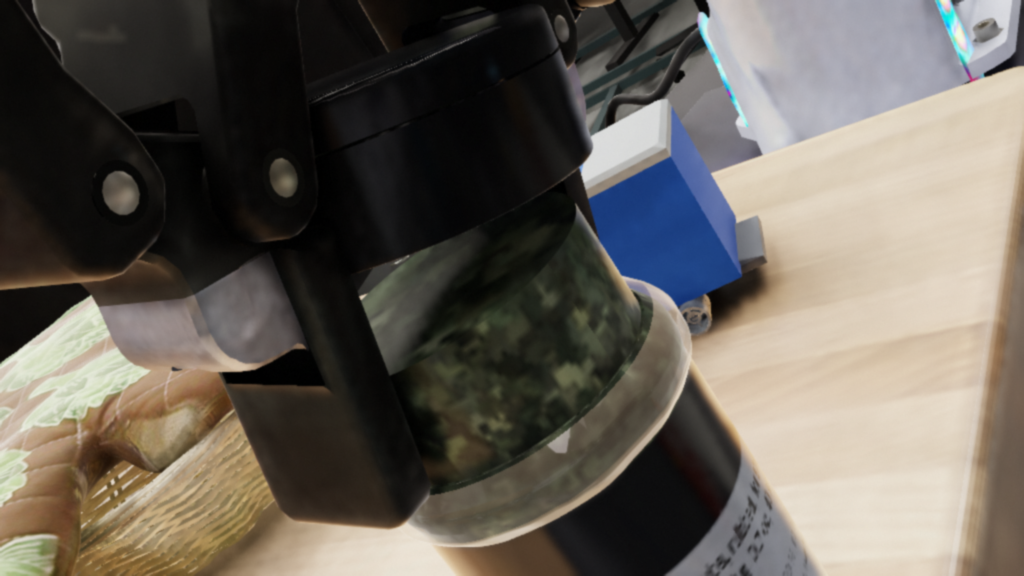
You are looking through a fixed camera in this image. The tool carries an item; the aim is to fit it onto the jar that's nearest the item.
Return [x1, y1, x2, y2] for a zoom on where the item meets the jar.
[150, 0, 670, 520]
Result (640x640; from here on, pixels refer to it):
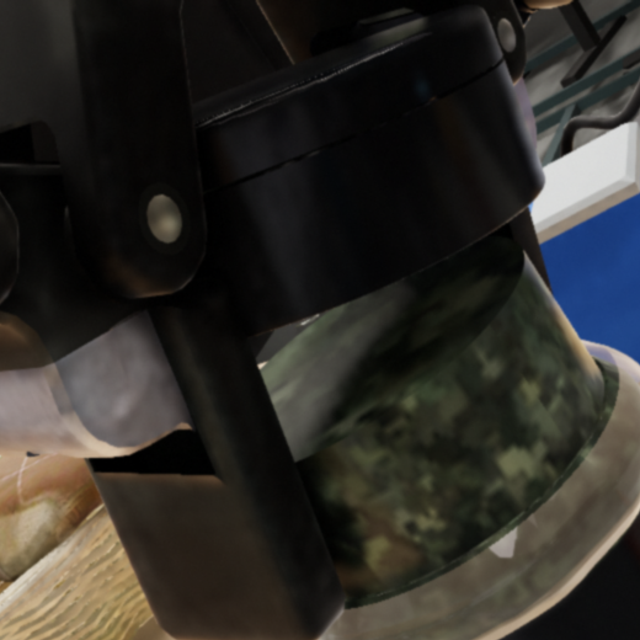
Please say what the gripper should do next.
Swing the item's top 13° left and 3° to the near side, pivoting on its leading end. Move the item 3 mm left and 2 mm to the near side. Then slide it straight on.
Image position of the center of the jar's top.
[361, 349]
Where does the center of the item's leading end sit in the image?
[329, 258]
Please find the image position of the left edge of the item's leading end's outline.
[112, 347]
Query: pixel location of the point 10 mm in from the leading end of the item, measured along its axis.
[294, 172]
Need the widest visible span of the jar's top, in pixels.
382
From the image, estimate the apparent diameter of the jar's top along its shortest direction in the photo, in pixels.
116
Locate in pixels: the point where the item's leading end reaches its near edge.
[363, 297]
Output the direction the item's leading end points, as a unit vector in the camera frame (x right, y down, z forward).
[0.35, 0.90, 0.28]
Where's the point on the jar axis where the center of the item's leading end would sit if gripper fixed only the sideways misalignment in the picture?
[310, 277]
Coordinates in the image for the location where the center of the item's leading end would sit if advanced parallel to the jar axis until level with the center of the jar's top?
[378, 329]
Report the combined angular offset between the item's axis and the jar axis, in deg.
13
